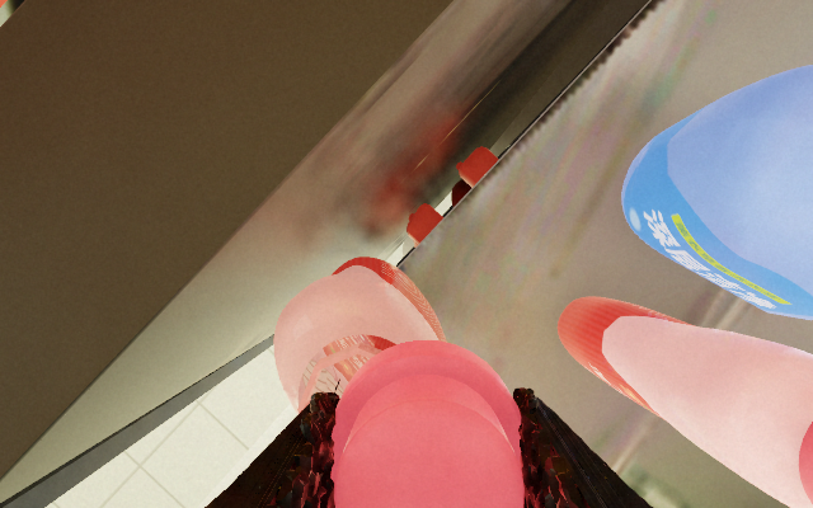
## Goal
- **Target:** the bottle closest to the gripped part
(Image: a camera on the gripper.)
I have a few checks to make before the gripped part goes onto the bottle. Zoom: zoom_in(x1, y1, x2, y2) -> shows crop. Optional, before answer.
zoom_in(160, 98, 570, 508)
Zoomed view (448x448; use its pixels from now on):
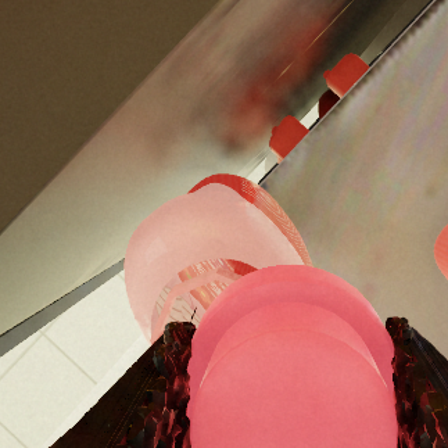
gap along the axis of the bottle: 26.0 mm

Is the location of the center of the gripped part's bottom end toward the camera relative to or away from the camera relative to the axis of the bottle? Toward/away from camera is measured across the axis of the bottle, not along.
toward

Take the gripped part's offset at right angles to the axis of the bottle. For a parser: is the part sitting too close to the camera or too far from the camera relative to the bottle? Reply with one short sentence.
It is too close to the camera.

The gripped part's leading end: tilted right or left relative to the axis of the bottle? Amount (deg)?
right, 1.1°
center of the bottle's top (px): x=216, y=339
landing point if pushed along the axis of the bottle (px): x=287, y=323
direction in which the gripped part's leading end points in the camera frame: [0.03, 0.01, 1.00]
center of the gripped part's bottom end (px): x=290, y=364

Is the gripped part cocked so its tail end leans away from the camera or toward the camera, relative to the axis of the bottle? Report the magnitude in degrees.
toward, 1.1°
